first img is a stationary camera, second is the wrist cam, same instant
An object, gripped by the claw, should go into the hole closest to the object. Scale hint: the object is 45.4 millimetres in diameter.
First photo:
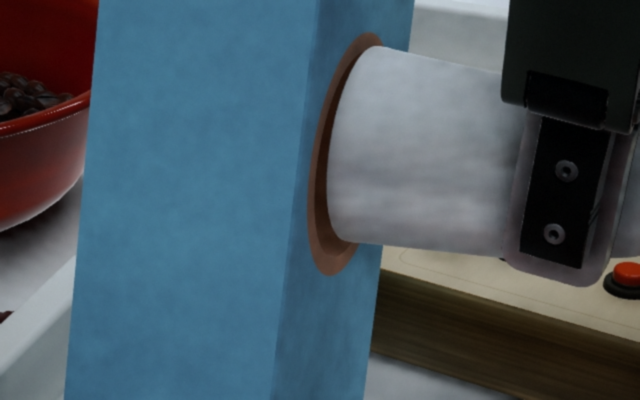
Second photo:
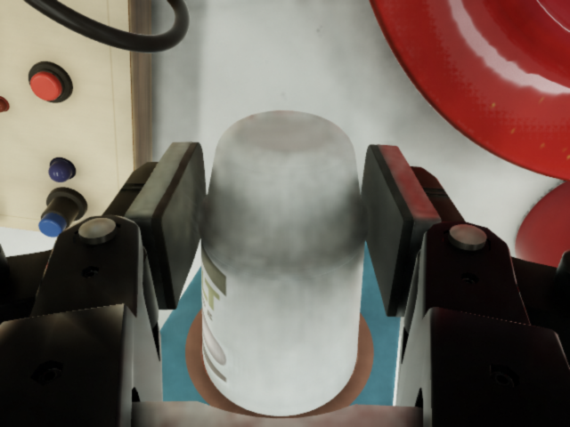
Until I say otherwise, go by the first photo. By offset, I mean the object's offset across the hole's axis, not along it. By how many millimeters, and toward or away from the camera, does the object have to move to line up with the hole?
1.5 mm away from the camera.
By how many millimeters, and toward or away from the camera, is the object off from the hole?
1.5 mm toward the camera.
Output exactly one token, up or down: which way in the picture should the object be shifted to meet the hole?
down
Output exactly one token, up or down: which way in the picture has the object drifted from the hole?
up
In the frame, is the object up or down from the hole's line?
It's up from the line in the frame.
